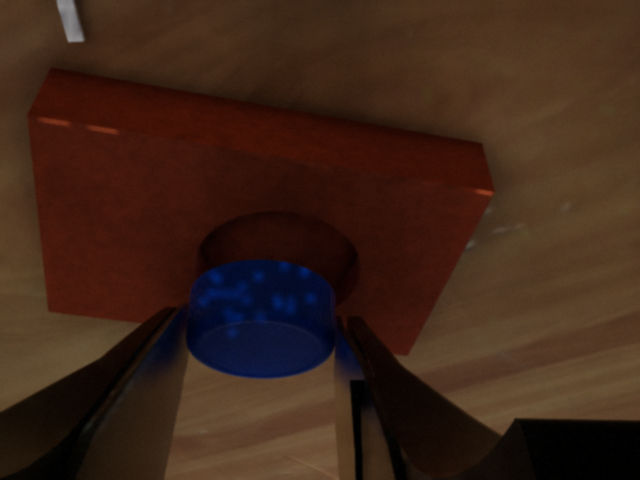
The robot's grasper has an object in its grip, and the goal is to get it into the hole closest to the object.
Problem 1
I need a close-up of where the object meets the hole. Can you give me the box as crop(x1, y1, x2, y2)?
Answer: crop(80, 90, 440, 450)
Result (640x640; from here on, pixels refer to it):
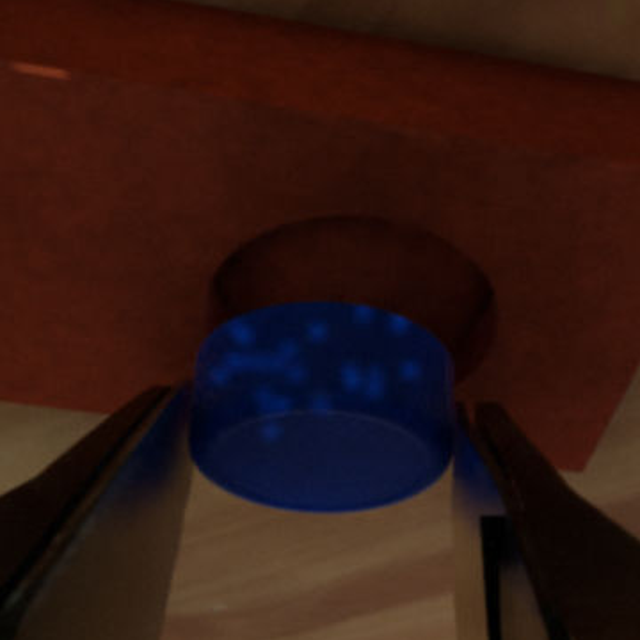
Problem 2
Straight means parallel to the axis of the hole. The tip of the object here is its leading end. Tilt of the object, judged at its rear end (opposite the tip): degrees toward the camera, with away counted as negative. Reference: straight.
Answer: -9°
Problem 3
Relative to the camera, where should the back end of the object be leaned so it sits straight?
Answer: Toward the camera
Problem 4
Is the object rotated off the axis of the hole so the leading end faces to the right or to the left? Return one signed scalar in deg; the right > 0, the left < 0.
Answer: -1
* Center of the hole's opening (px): (352, 321)
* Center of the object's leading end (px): (325, 371)
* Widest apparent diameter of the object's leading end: 258 px
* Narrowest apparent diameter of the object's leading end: 131 px
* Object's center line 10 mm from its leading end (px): (321, 447)
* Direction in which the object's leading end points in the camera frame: [-0.01, -0.81, 0.58]
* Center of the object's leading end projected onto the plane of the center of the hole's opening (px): (328, 319)
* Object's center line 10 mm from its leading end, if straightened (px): (320, 440)
